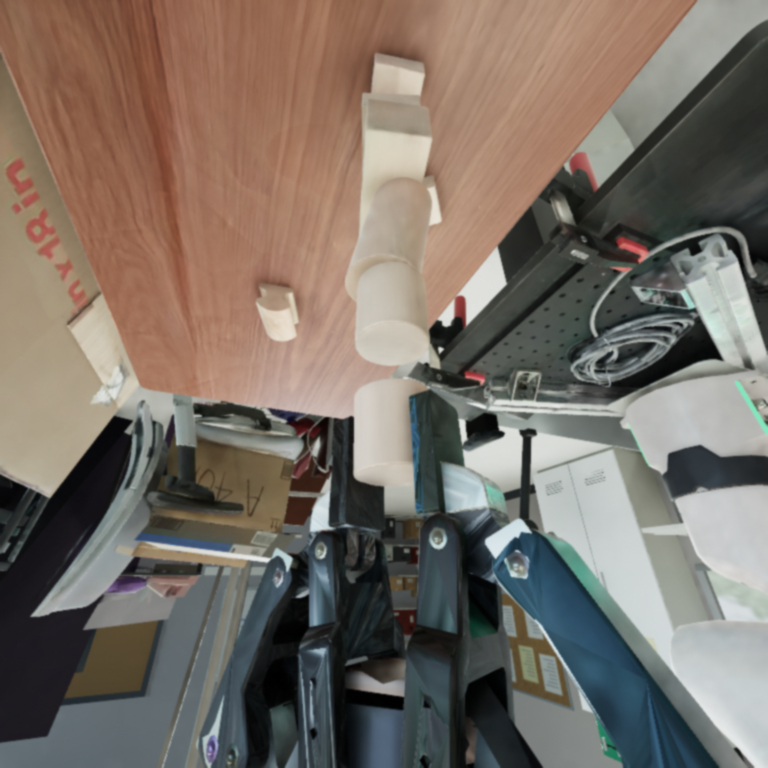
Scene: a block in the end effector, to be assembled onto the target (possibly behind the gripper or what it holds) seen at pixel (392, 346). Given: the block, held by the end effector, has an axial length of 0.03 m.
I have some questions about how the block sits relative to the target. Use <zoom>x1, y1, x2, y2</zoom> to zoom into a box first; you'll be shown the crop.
<zoom>300, 290, 580, 570</zoom>
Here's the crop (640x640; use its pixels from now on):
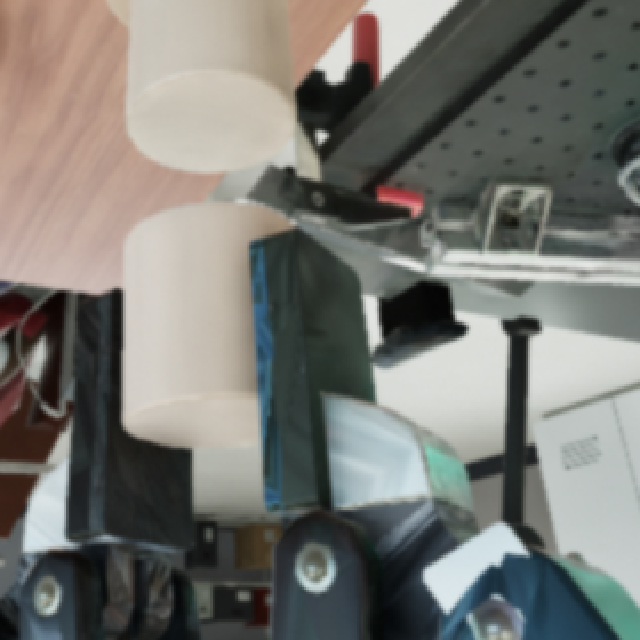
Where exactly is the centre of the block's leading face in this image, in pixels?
(212, 244)
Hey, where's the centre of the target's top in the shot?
(211, 128)
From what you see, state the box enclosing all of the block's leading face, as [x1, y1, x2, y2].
[124, 199, 300, 281]
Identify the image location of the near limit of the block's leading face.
(211, 199)
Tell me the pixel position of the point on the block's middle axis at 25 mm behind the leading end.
(219, 395)
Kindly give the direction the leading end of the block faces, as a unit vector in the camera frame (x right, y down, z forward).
[-0.03, -0.87, 0.49]
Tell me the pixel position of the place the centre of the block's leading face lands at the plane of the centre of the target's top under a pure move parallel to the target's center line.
(210, 152)
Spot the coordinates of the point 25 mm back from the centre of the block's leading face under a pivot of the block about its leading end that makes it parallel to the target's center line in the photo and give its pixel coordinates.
(215, 395)
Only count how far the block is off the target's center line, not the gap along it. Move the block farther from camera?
No
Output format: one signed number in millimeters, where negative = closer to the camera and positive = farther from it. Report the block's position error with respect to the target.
7.0
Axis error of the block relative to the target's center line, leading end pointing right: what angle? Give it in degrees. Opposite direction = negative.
-1.3
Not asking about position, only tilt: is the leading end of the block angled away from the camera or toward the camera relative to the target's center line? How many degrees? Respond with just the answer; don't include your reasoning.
away, 0.2°
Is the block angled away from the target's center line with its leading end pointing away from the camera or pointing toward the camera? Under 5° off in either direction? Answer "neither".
neither
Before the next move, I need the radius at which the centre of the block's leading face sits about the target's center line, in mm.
7.0 mm
